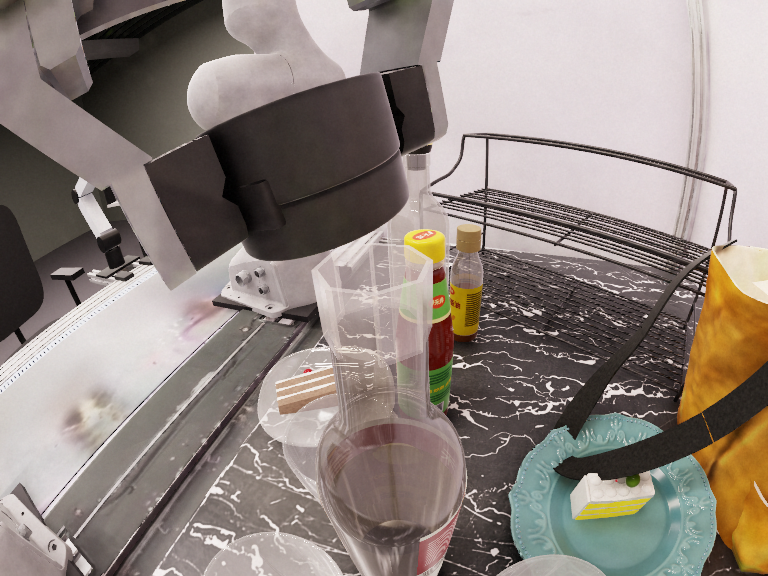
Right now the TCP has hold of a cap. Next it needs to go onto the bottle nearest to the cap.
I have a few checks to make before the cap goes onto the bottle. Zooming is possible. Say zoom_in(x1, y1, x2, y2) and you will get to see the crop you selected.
zoom_in(100, 50, 540, 490)
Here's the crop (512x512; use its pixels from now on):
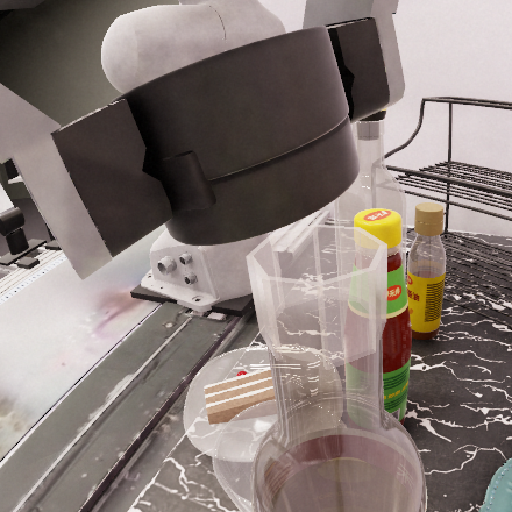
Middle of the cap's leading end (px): [261, 190]
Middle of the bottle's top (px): [316, 250]
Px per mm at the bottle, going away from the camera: 2.1
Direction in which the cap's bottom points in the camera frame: [0.24, 0.79, 0.57]
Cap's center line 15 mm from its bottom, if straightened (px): [251, 99]
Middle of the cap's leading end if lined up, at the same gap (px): [310, 170]
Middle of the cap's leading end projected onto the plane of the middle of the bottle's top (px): [274, 278]
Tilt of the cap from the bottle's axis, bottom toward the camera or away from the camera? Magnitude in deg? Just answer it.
5 degrees away
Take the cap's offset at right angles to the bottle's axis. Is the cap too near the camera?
Yes
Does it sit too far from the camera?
No.
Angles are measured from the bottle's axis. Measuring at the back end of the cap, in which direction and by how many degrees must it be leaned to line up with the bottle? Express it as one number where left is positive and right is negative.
-11°
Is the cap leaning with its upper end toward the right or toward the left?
Its upper end is leaning toward the left.
